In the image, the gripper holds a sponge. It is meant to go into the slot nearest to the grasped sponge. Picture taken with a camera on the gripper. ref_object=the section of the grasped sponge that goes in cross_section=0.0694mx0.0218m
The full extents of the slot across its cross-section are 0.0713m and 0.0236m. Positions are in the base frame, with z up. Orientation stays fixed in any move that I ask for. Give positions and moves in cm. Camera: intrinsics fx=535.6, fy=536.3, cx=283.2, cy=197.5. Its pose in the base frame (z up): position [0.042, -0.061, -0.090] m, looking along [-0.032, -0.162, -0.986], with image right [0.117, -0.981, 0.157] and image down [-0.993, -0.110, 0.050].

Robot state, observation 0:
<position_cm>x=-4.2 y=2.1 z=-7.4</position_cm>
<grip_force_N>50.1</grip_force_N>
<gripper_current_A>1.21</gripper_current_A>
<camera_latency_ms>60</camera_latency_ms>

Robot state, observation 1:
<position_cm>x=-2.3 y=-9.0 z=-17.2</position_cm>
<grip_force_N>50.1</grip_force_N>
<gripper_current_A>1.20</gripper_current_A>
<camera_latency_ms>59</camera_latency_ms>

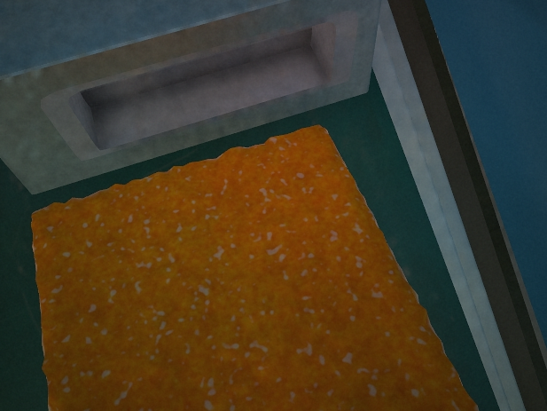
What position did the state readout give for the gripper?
x=-2.3 y=-9.0 z=-17.2

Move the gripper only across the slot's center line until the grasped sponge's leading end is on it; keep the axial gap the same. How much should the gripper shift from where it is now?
x=0.5 y=-1.2 z=0.0
